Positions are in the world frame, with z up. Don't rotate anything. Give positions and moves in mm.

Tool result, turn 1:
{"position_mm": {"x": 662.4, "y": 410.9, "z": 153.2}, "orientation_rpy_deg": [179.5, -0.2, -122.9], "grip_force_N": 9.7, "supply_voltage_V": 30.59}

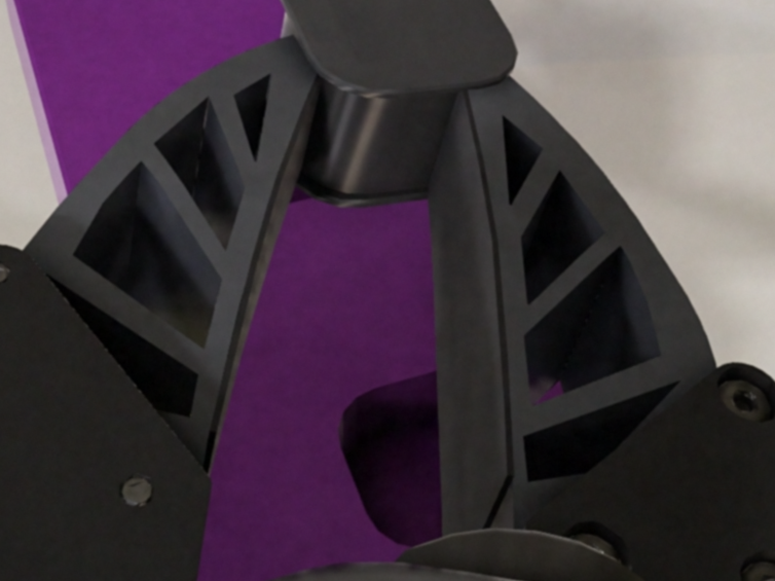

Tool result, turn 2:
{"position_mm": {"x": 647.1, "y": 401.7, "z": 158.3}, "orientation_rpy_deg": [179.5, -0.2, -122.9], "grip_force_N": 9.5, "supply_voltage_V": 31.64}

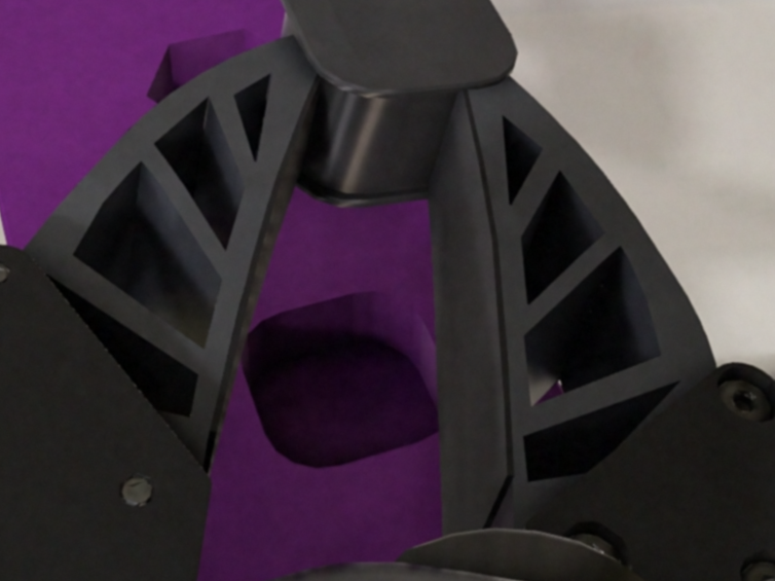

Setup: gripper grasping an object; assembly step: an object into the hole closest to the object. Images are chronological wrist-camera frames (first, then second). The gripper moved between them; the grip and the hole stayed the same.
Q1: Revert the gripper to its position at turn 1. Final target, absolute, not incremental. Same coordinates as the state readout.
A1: {"x": 662.4, "y": 410.9, "z": 153.2}

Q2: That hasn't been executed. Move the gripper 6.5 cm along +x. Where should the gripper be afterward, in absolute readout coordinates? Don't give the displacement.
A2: {"x": 712.1, "y": 401.7, "z": 158.3}
